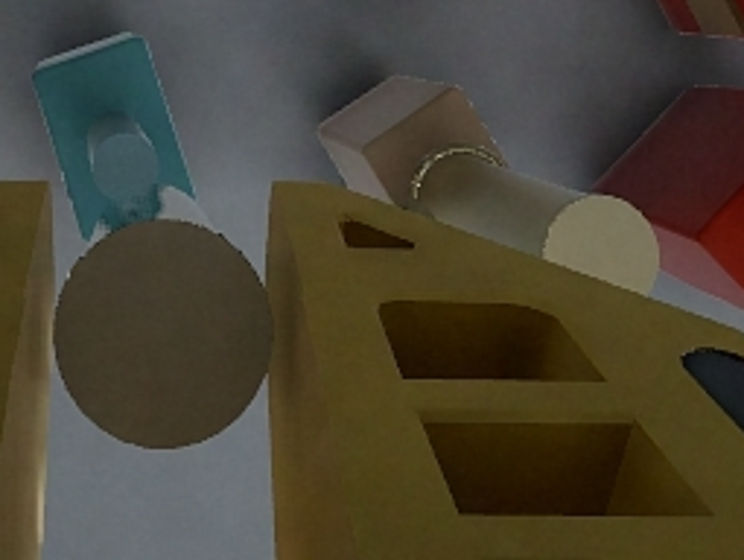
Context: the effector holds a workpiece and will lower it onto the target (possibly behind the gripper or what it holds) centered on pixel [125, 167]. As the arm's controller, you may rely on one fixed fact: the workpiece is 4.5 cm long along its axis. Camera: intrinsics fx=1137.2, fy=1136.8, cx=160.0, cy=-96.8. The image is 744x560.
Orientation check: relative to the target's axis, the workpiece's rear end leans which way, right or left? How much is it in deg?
3° left
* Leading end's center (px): [152, 244]
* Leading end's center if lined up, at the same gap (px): [143, 212]
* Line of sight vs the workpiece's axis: 7°
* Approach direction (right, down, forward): [-0.08, 0.10, 0.99]
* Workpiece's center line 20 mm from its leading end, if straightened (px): [170, 289]
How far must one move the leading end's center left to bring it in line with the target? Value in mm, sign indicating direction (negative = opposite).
1.0
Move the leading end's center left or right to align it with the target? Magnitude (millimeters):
1.0 mm left
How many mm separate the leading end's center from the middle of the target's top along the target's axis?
Hard to tell from nearly end-on: roughly 32 to 49 mm. A side view would help.
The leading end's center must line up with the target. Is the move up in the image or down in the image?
Up
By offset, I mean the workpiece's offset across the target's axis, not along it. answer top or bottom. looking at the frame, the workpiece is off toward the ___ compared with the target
bottom
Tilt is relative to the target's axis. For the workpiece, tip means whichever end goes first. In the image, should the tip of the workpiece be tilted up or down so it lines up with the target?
up
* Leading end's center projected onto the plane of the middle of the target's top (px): [132, 191]
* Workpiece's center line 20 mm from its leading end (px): [156, 274]
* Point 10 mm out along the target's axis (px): [129, 177]
